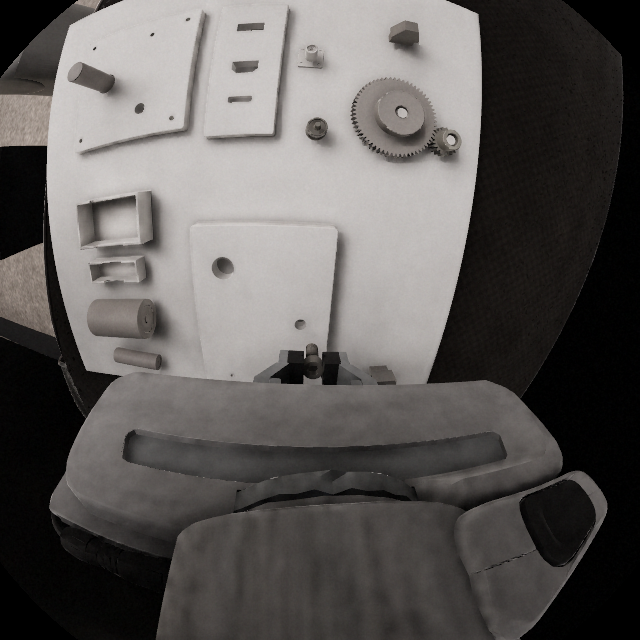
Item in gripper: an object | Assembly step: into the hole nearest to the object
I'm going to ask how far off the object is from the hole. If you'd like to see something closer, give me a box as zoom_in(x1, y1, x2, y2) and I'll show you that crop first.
zoom_in(260, 290, 360, 390)
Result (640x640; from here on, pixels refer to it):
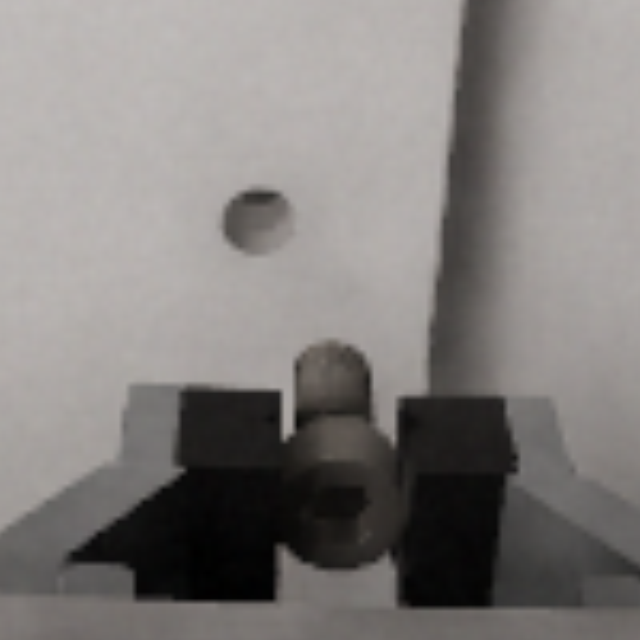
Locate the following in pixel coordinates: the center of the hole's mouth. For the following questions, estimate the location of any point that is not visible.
(259, 223)
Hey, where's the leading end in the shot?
(332, 372)
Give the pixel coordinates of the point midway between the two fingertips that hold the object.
(335, 445)
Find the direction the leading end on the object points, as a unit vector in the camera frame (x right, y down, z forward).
[-0.05, -0.38, 0.92]
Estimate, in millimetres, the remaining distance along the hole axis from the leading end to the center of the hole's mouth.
30 mm
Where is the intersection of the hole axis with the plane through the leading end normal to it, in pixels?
(262, 356)
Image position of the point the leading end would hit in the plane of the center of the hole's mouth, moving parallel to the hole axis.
(320, 237)
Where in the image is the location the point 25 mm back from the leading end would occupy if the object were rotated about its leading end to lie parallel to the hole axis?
(345, 513)
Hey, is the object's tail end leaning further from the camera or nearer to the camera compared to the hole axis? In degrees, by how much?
nearer, 4.4°
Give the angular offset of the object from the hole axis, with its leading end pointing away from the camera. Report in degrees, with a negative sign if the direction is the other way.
4.4
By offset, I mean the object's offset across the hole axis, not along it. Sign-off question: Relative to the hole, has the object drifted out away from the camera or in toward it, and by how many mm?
Out away from the camera, 2 mm
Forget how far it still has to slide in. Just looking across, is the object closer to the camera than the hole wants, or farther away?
farther away
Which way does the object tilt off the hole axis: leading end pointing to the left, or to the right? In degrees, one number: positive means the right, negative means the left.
1.2
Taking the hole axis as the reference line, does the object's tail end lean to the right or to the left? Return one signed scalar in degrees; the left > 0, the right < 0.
1.2
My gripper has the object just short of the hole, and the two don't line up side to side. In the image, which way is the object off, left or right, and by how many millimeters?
Right, 7 mm
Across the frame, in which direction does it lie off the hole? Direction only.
right
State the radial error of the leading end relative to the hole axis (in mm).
8 mm
